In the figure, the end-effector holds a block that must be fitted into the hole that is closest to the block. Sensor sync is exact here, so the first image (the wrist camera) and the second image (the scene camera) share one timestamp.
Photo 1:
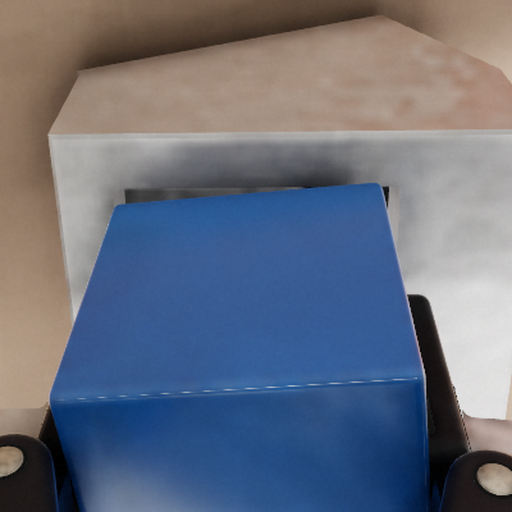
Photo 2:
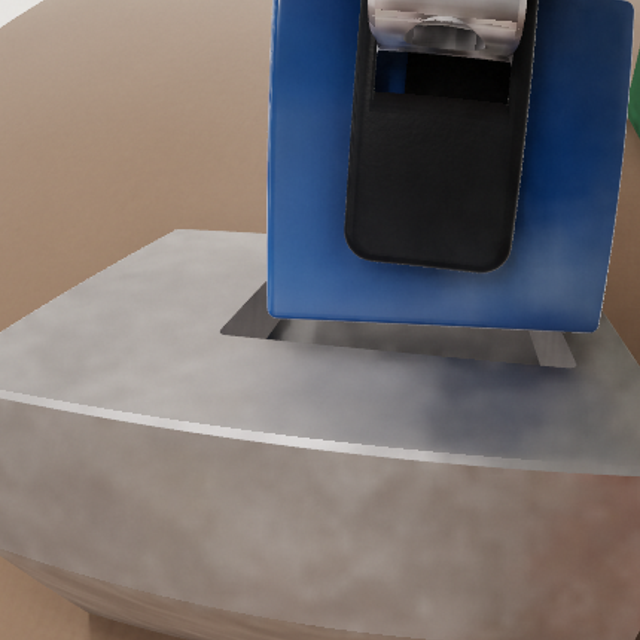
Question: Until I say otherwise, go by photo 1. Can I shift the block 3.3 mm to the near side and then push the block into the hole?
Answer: No. That move goes the wrong way. Turn the block 6° clockwise, as seen from its back end. Shift the block 3.3 mm to the far side. Then guide it straight in.
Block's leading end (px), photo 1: [260, 300]
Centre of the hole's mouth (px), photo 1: [257, 305]
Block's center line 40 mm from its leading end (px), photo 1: [255, 469]
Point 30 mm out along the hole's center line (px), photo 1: [258, 419]
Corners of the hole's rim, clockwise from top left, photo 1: [112, 188], [400, 186], [386, 409], [133, 409]
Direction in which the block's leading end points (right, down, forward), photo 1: [0.05, -0.41, 0.91]
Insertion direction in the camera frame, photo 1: [0.02, -0.40, 0.92]
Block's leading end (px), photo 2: [425, 281]
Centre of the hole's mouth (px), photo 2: [406, 292]
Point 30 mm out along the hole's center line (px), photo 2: [418, 127]
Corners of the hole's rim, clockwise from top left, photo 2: [299, 246], [530, 266], [578, 368], [216, 334]
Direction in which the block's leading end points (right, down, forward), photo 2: [-0.05, 0.93, 0.36]
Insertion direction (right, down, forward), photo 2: [-0.06, 0.92, 0.39]
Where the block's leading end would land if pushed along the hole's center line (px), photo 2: [424, 295]
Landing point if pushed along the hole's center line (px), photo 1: [260, 291]
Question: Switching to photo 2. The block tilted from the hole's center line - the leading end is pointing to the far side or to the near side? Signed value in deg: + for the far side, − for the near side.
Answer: -2
